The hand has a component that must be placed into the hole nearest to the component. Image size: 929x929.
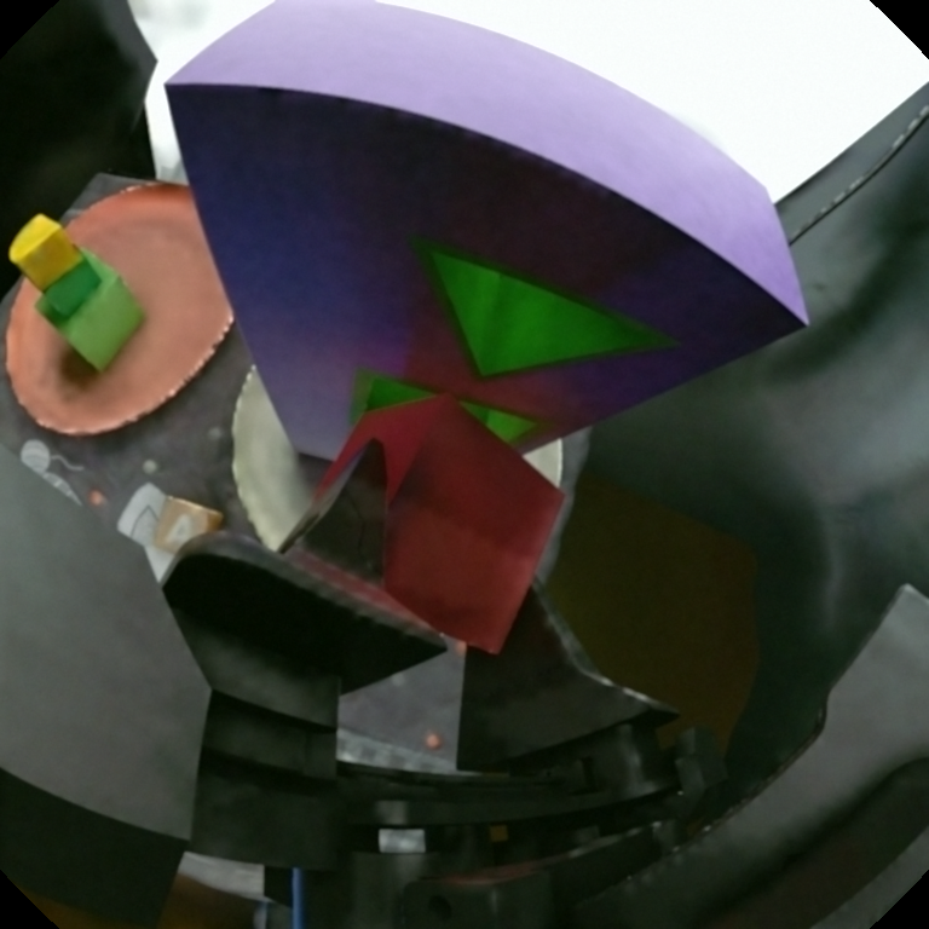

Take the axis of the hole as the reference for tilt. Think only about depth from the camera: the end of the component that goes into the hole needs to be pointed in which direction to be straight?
Toward the camera
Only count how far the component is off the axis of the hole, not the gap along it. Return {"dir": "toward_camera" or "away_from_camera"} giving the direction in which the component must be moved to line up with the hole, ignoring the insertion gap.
{"dir": "away_from_camera"}
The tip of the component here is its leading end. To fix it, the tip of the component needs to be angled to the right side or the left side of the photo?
It needs to be angled to the left side.
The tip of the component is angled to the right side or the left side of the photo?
It is angled to the right side.
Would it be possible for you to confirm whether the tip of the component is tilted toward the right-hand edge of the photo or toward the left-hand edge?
It is tilted toward the right-hand edge.
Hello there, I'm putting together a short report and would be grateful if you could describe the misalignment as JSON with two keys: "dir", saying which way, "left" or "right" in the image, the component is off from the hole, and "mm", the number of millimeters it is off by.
{"dir": "right", "mm": 8.3}
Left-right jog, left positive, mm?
8.3 mm
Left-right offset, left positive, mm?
-8.3 mm
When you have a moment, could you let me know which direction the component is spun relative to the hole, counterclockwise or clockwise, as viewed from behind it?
Clockwise
